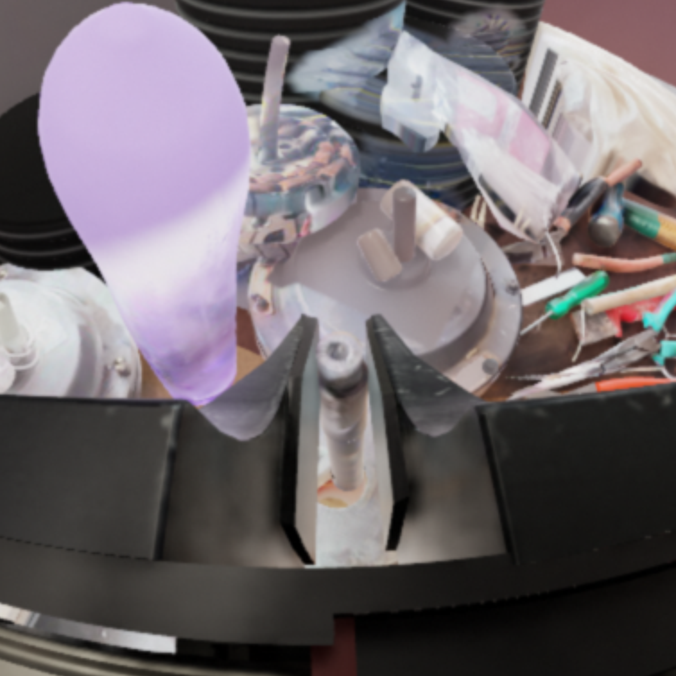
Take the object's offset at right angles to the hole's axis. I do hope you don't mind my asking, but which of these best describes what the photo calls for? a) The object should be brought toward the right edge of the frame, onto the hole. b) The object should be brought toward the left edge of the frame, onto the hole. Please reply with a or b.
b
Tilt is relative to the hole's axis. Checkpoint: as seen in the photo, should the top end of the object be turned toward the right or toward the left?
right
